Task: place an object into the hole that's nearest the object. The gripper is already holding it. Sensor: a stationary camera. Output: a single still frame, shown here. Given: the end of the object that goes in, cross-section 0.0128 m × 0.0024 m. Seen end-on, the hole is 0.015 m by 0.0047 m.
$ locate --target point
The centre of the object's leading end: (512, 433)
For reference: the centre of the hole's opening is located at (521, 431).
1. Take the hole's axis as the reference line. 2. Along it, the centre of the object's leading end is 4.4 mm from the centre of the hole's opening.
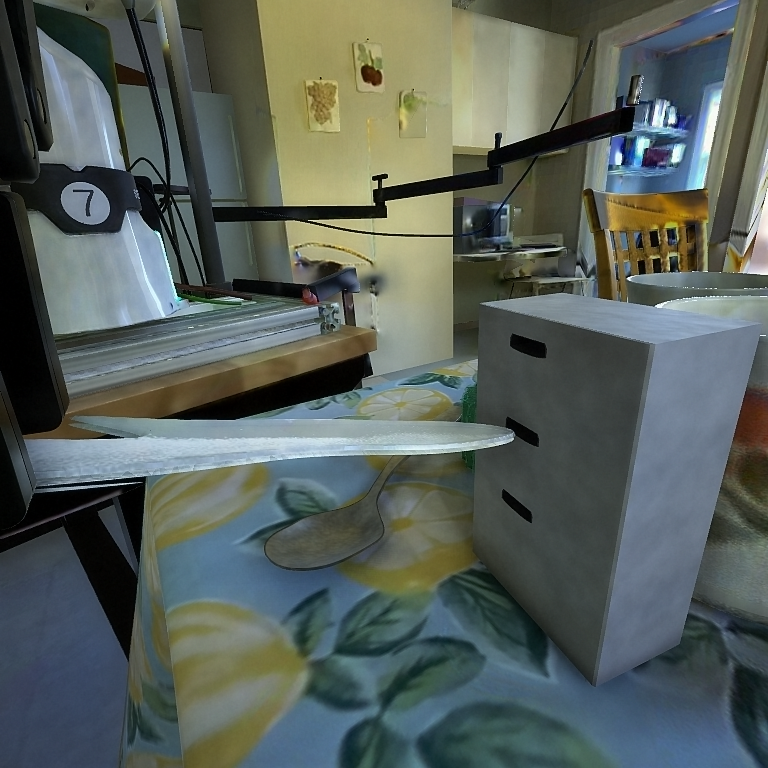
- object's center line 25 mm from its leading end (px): (456, 435)
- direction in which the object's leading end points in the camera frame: [0.81, 0.03, 0.58]
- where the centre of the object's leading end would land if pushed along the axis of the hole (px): (523, 430)
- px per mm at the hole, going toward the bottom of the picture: 3.2

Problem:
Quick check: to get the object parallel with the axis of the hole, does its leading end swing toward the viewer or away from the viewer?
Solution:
toward
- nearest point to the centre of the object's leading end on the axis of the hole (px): (510, 434)
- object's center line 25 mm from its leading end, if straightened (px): (442, 450)

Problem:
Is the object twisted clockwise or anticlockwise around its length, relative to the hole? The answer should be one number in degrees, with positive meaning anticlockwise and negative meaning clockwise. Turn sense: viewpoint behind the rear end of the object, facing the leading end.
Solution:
-7

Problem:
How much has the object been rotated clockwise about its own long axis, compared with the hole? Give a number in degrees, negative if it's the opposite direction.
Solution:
+7

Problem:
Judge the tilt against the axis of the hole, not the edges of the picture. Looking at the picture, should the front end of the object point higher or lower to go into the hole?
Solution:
higher

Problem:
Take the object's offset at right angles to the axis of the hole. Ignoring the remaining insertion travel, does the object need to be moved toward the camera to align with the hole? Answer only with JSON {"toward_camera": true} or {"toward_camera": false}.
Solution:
{"toward_camera": false}

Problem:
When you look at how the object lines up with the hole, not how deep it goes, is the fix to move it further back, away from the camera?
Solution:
Yes
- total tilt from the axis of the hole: 20°
